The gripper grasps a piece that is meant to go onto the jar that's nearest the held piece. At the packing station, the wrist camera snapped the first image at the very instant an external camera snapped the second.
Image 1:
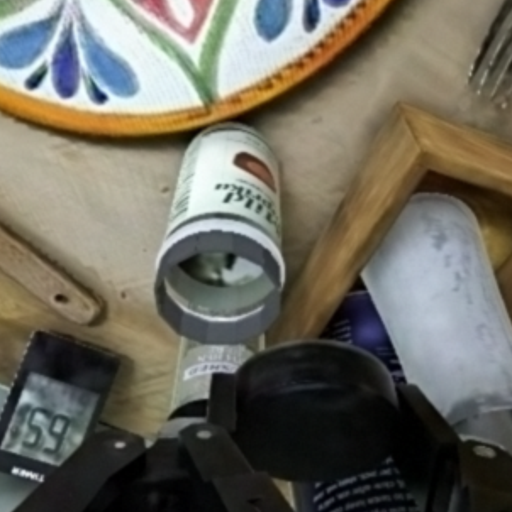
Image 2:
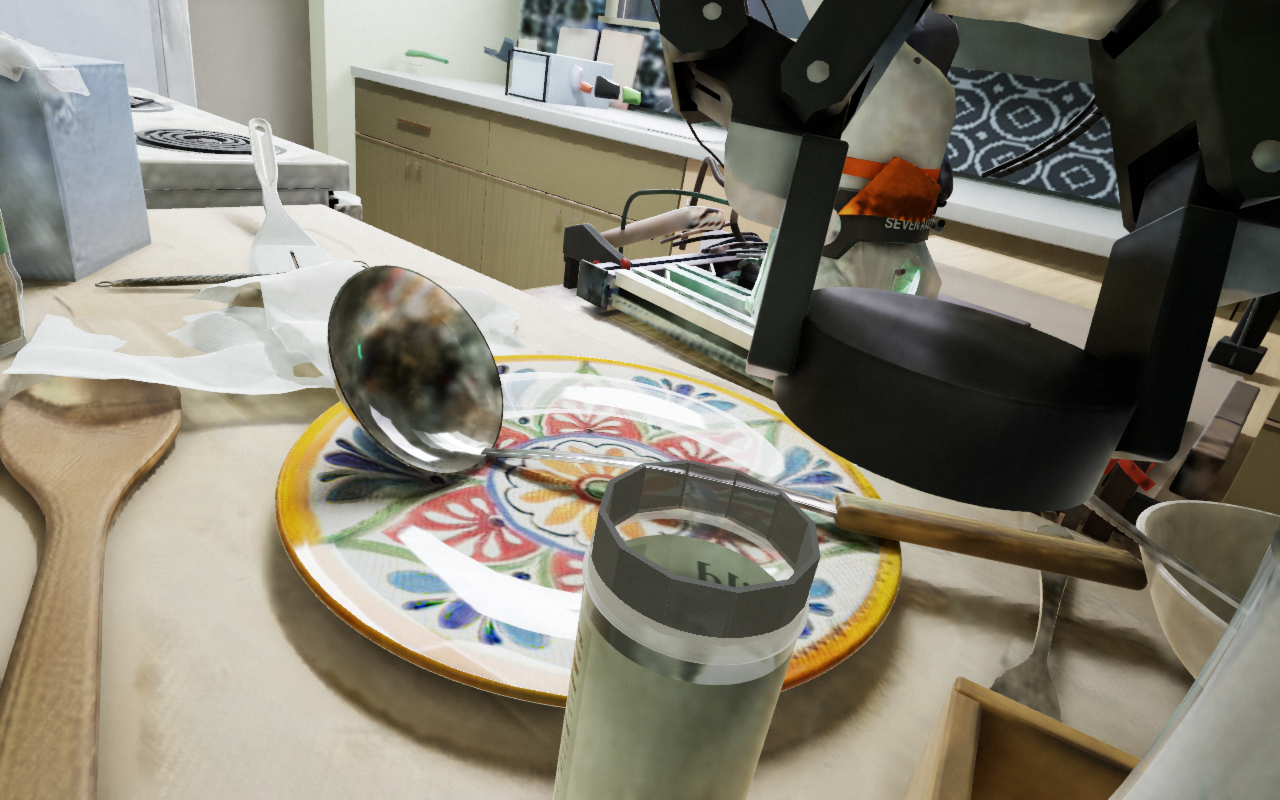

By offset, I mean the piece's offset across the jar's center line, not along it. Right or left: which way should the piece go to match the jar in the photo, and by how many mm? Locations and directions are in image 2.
Left, 32 mm
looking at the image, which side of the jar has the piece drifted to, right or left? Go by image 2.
right
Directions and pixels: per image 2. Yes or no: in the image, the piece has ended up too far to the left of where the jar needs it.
No
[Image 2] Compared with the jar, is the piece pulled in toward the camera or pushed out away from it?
Pulled in
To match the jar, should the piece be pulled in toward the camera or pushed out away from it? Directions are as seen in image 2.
Pushed out
